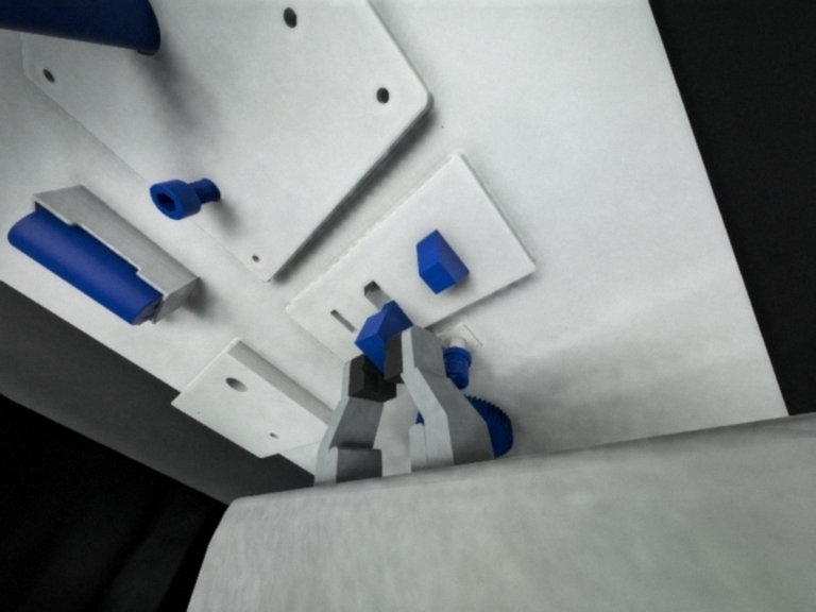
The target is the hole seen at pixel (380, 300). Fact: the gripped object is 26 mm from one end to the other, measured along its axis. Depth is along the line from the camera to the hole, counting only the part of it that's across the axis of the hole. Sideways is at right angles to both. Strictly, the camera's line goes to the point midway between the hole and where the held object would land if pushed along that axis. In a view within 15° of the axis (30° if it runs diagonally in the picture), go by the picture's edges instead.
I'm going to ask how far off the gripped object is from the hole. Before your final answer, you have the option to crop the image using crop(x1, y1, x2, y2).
crop(330, 250, 470, 390)
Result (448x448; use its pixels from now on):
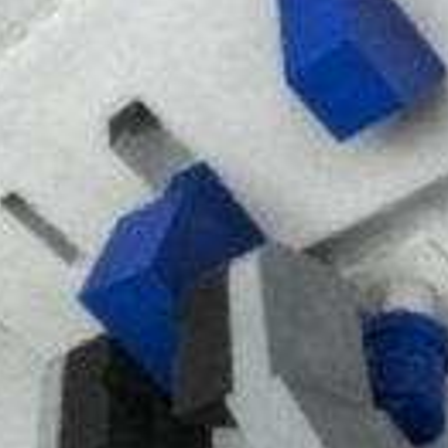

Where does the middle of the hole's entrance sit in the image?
x=162, y=161

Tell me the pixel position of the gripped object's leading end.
x=216, y=210

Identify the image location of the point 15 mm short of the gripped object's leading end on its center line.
x=189, y=279

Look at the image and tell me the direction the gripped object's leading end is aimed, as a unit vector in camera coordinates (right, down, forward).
[0.21, -0.59, 0.78]

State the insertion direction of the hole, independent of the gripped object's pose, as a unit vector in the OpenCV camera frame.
[0.23, -0.59, 0.78]

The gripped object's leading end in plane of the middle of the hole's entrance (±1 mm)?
yes

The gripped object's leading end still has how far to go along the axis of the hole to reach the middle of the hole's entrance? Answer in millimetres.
0 mm

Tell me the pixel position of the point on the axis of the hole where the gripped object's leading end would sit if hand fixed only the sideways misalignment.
x=161, y=162

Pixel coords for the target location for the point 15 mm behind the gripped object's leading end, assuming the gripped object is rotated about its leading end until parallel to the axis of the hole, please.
x=187, y=279

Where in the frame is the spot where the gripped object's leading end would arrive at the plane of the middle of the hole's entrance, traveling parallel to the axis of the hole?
x=217, y=209

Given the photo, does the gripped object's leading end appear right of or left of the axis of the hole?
right

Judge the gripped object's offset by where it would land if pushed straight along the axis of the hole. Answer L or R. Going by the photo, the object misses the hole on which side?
R

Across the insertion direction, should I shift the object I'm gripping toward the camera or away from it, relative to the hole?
I should shift it toward the camera.

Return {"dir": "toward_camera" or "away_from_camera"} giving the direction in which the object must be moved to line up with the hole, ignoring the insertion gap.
{"dir": "toward_camera"}
